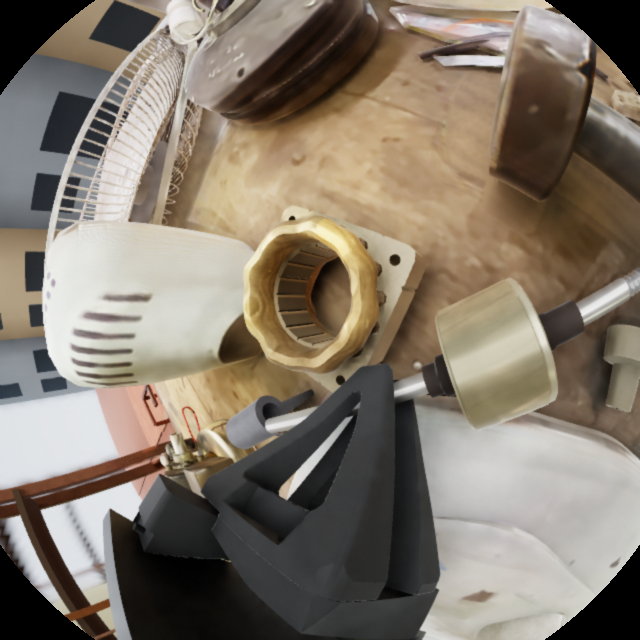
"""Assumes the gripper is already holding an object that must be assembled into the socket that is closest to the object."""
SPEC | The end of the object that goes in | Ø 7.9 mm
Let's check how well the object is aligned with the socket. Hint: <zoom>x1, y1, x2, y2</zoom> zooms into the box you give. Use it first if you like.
<zoom>230, 380, 330, 480</zoom>
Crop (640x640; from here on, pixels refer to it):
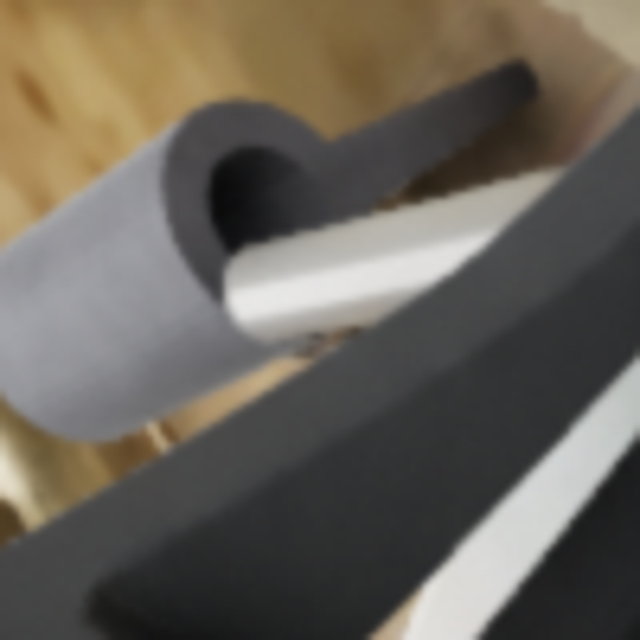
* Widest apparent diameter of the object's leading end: 98 px
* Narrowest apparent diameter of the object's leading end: 74 px
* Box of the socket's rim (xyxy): [207, 145, 335, 287]
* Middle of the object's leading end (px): (254, 295)
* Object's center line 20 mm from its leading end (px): (430, 256)
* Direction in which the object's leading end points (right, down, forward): [-0.76, 0.40, 0.51]
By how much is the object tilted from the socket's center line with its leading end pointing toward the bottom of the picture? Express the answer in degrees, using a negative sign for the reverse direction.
-11.5
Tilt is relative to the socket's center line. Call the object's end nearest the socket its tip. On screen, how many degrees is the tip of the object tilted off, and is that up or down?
11.5°, up
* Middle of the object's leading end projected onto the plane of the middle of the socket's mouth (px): (245, 300)
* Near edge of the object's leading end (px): (221, 315)
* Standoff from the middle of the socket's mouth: 0.13 cm
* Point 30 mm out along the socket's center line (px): (503, 69)
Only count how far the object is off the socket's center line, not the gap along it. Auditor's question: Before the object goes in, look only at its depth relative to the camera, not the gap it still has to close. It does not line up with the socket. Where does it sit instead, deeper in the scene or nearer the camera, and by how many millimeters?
Nearer the camera, 7.6 mm
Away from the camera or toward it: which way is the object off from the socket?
toward
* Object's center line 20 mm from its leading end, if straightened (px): (406, 208)
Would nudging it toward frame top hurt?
No
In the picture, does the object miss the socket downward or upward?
It misses downward in the picture.
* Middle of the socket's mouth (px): (272, 215)
